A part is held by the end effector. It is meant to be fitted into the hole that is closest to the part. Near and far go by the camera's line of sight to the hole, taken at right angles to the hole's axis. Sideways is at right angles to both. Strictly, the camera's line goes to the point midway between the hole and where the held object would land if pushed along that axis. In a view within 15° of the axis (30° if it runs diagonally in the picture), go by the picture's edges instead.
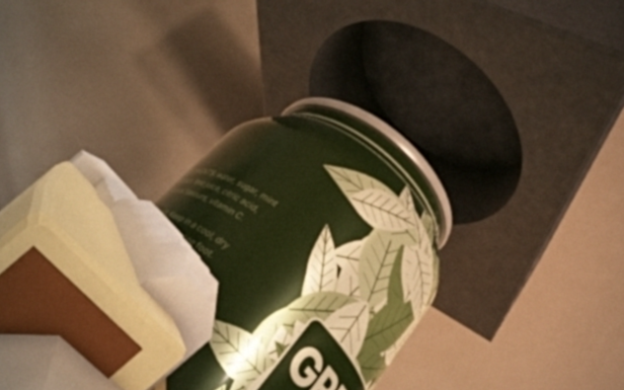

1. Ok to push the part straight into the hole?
Not yet. Tilt the part's rear end 5° towards the camera, pivoting on its leading end. Then push it straight in.
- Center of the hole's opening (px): [404, 132]
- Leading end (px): [361, 179]
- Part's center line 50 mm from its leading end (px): [239, 321]
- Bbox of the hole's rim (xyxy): [308, 20, 522, 224]
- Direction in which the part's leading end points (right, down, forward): [0.60, -0.67, 0.44]
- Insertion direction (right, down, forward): [0.60, -0.62, 0.51]
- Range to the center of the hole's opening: 17.4 cm
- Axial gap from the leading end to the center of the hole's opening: 23 mm
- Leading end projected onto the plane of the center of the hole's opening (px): [405, 132]
